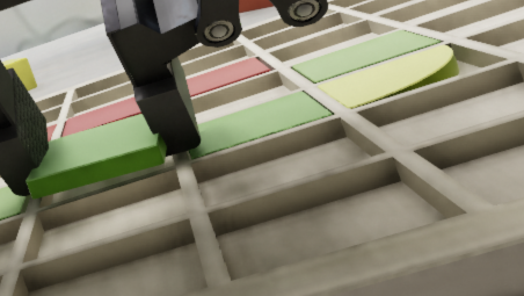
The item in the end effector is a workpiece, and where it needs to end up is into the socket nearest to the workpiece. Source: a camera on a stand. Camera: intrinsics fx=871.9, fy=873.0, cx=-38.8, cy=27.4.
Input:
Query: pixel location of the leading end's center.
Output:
[103, 160]
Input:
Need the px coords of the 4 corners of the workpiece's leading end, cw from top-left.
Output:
[53, 157], [169, 123], [164, 163], [31, 200]
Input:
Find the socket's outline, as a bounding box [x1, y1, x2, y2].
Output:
[37, 134, 175, 208]
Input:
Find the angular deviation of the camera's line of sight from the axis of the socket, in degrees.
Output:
77 degrees
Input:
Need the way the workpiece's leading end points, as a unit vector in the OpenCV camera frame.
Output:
[0.35, 0.93, 0.07]
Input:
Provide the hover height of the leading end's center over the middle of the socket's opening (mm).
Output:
3 mm
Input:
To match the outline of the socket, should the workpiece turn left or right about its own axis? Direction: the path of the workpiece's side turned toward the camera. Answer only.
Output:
right
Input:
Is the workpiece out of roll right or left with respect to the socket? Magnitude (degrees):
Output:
left, 7 degrees
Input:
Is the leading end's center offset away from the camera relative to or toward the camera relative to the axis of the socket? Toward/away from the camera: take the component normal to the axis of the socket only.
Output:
toward
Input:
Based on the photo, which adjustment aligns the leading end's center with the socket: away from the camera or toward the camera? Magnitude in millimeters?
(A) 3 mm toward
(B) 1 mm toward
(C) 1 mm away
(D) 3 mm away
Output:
D
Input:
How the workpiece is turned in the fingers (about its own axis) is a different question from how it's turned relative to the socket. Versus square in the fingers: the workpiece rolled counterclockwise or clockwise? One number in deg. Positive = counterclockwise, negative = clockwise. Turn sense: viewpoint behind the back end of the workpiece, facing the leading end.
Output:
0
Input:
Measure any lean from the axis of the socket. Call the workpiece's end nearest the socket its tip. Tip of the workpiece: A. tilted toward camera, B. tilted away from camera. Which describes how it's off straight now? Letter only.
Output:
B
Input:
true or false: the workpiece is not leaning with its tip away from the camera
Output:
false
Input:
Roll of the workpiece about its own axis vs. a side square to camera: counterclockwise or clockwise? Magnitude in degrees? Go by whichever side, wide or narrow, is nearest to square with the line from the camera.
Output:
clockwise, 12 degrees
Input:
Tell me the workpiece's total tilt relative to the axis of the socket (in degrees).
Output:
3 degrees
